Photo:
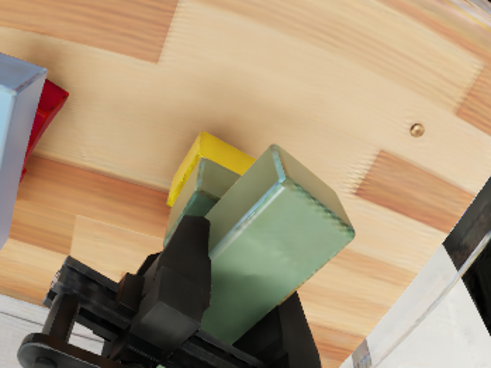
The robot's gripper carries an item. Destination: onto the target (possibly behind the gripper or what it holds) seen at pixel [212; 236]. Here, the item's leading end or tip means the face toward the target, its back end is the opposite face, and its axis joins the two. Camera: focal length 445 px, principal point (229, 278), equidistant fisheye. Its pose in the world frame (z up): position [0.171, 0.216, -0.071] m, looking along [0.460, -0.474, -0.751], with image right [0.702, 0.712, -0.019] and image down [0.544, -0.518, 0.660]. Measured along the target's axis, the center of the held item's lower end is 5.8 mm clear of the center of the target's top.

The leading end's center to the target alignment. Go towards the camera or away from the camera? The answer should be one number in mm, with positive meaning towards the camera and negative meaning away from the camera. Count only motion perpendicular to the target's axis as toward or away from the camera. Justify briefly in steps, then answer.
Leading end at (223, 252), target at (212, 236)
Gap along the axis ≈ 5.8 mm
Pushed straight on, it lands at (223, 243)
Its miss has a component of 6.2 px away from the camera
Scale that way ≈ 2.16 px/mm
Offset = 6.2 / 2.16 = 2.9 mm
Answer: 2.9
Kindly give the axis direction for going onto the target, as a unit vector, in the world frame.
[0.00, 0.00, -1.00]
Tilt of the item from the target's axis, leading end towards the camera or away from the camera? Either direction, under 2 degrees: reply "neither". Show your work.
Leading end at (223, 252)
20 mm back along its center line: (225, 287)
If it were straight, that would be at (221, 289)
The difference has a component of 2.9 px towards the camera
At about 2.23 px/mm, that's 2.9 / 2.23 = 1.3 mm
Its back end leans asin(1.3 / 20) = 4° that way, so its leading end points away from the camera
Answer: Away
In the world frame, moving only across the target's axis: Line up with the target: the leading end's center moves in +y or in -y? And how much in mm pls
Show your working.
Move right ≈ -4.4 mm, along [0.75, 0.66, 0.00]
Move away from the camera ≈ -2.9 mm, along [0.66, -0.75, 0.00]
y: -4.4 × 0.66 + -2.9 × -0.75 = -0.7 mm
Answer: -y, 0.7 mm
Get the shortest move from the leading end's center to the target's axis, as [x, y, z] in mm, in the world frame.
[-5.2, -0.8, 0.0]
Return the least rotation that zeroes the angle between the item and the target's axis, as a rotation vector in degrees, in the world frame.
[5, 0, 0]
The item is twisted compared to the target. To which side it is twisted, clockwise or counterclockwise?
Clockwise
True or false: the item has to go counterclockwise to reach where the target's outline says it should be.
True.
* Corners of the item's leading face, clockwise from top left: (273, 139), (337, 192), (186, 337), (126, 305)
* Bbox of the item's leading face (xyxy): [126, 139, 337, 337]
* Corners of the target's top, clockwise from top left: (191, 189), (266, 221), (230, 276), (161, 250)
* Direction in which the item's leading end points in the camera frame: [-0.04, -0.61, 0.79]
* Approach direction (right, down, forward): [0.02, -0.66, 0.75]
